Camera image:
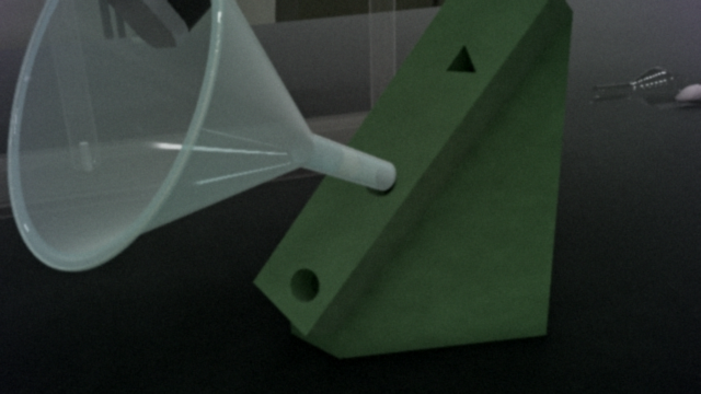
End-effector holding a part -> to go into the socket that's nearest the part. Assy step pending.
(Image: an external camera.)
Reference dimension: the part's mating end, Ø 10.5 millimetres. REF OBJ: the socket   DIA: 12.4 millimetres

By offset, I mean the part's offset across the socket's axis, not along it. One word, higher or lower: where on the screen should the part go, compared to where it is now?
lower
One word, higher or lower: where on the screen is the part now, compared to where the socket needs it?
higher
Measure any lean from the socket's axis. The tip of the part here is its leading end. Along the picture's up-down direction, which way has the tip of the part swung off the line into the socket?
Downward
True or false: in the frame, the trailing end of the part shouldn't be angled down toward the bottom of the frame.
False
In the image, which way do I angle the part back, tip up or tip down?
Tip up
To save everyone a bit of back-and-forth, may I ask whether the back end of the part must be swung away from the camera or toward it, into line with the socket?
Toward
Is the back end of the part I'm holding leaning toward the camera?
No.
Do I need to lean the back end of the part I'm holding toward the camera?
Yes.
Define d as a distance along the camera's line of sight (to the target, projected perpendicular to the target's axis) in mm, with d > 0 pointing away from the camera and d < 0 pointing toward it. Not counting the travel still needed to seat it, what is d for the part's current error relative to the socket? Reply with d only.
-3.1
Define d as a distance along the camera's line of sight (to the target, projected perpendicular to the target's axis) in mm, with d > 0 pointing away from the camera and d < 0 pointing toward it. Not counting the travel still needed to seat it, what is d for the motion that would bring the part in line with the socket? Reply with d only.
3.1
